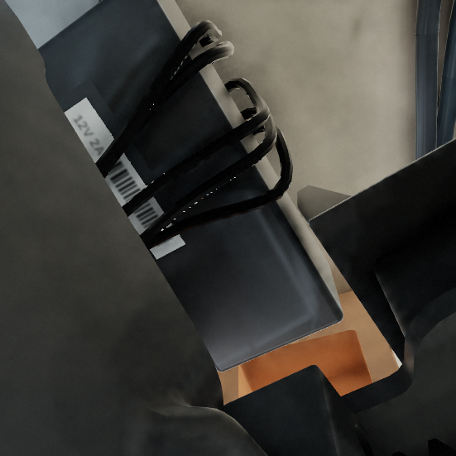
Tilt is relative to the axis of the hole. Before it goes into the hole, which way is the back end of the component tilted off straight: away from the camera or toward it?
The back end is tilted 7.4° away from the camera.
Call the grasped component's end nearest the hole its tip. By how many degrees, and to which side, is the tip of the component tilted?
10.0° to the right
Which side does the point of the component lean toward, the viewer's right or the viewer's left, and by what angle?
The viewer's right, 10.0°
